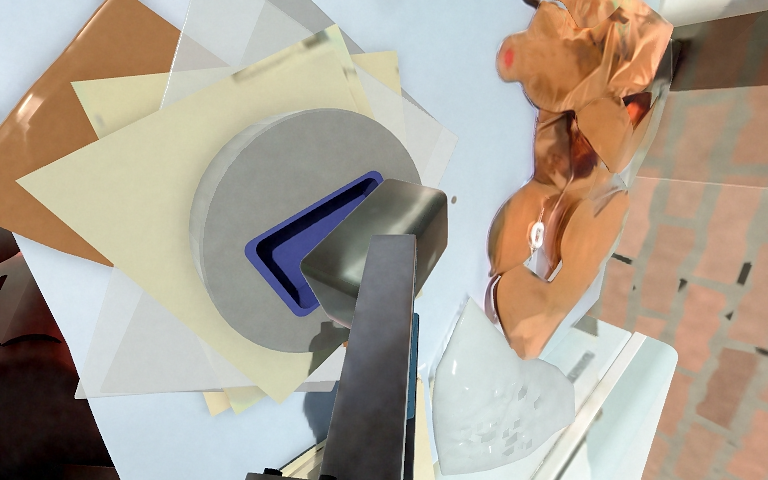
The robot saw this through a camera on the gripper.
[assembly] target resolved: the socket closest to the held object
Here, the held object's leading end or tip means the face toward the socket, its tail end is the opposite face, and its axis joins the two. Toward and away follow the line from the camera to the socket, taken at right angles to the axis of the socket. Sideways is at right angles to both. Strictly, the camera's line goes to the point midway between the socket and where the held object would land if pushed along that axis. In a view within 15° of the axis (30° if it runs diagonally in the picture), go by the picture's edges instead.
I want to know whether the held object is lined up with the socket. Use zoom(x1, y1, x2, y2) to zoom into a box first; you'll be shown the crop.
zoom(200, 90, 500, 390)
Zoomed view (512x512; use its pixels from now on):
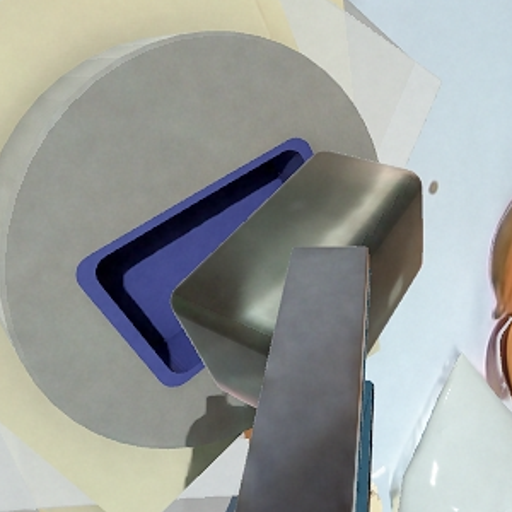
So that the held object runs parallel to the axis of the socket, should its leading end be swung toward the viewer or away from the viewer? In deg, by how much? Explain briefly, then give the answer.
Leading end at (265, 258)
30 mm back along its center line: (344, 288)
If it were straight, that would be at (321, 285)
The difference has a component of 26.8 px away from the viewer
At about 2.39 px/mm, that's 26.8 / 2.39 = 11.2 mm
Its tail end leans asin(11.2 / 30) = 22° that way, so its leading end points toward the viewer
So: Away, 22°
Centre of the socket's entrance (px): (236, 256)
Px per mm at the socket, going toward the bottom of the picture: 2.9
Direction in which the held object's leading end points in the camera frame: [-0.85, -0.30, 0.44]
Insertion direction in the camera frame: [-0.61, -0.26, 0.75]
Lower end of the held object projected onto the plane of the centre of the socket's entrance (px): (240, 246)
